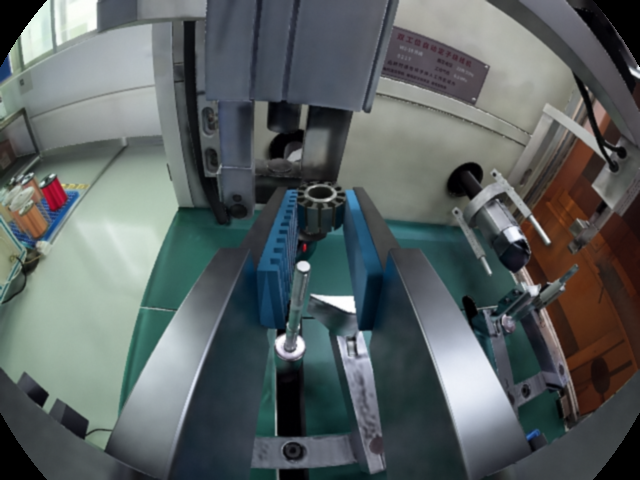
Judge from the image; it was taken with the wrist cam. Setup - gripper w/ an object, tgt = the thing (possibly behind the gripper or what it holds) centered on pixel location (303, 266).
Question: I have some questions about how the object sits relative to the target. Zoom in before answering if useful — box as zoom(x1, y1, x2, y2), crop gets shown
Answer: zoom(240, 180, 380, 320)
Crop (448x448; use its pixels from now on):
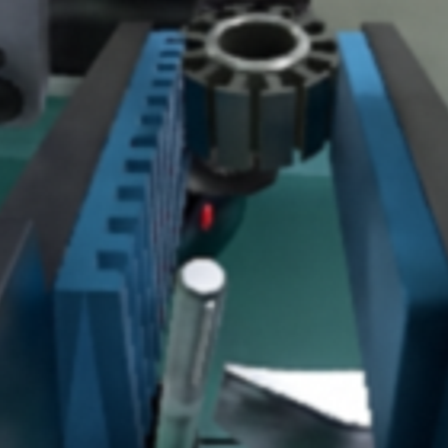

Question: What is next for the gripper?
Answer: Tilt the object's top 9° right and 4° closer to the camera, pivoting on its leading end. Shift the object 3 mm left and 2 mm farther from the camera. Then push it straight on.
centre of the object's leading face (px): [256, 125]
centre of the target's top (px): [203, 275]
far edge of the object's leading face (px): [265, 80]
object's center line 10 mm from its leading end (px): [257, 49]
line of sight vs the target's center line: 36°
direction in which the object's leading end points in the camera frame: [0.00, 0.73, 0.68]

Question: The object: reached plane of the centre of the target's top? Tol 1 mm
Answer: no
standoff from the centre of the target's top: 32 mm
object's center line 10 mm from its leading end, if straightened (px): [271, 55]
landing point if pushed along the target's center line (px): [221, 289]
